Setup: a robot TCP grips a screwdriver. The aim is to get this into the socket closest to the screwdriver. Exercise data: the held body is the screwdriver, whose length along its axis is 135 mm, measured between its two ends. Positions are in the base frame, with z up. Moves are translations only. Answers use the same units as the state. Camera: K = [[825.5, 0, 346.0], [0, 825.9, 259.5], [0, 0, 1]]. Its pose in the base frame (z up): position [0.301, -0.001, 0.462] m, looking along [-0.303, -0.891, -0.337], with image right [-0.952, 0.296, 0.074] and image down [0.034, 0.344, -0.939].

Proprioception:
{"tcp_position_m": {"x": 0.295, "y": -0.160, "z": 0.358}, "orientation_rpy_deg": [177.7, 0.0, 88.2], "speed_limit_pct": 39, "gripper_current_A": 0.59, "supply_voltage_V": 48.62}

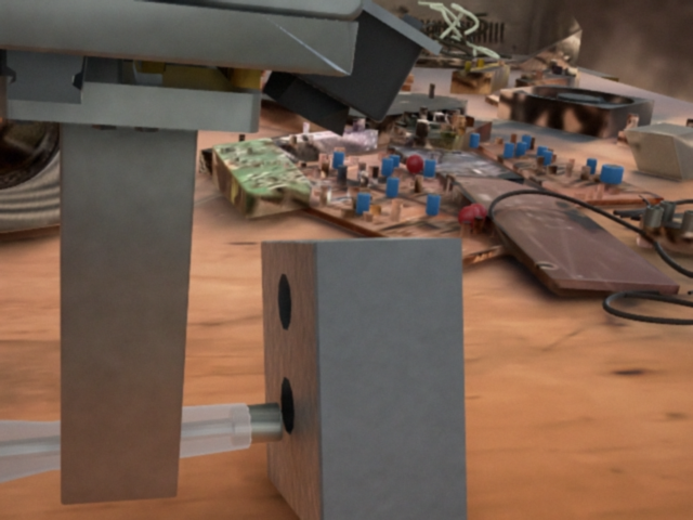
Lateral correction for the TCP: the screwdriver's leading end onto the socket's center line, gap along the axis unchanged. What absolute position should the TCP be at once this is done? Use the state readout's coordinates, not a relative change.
{"x": 0.295, "y": -0.164, "z": 0.359}
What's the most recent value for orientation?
[177.7, 0.0, 88.2]
